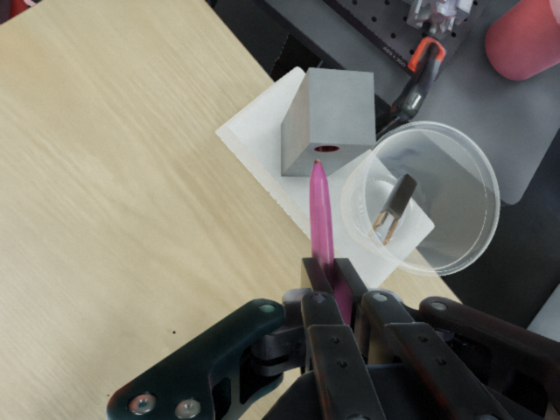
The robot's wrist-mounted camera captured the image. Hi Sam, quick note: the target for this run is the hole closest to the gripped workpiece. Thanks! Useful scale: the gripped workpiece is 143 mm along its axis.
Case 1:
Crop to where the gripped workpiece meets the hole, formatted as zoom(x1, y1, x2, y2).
zoom(270, 140, 370, 240)
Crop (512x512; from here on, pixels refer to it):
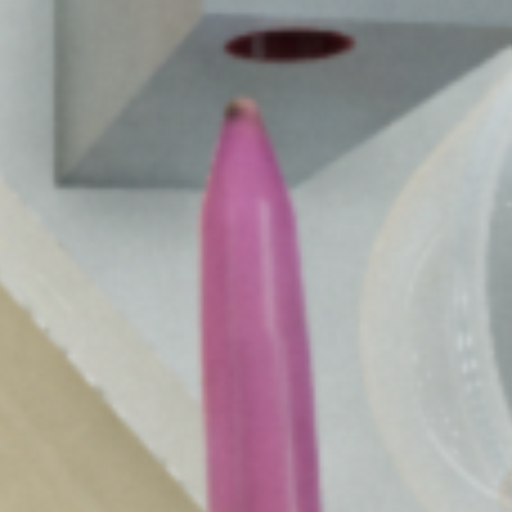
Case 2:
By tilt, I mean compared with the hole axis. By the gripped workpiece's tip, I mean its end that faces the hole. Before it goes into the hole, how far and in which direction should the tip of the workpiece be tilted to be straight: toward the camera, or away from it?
15° toward the camera
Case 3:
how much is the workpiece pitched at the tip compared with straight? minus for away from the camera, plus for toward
-15°
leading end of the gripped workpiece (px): (240, 100)
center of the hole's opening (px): (289, 45)
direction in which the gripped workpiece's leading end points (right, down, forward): [-0.01, -0.93, 0.36]
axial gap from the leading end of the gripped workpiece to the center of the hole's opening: 6 mm
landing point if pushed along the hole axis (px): (239, 48)
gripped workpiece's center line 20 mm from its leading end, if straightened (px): (244, 289)
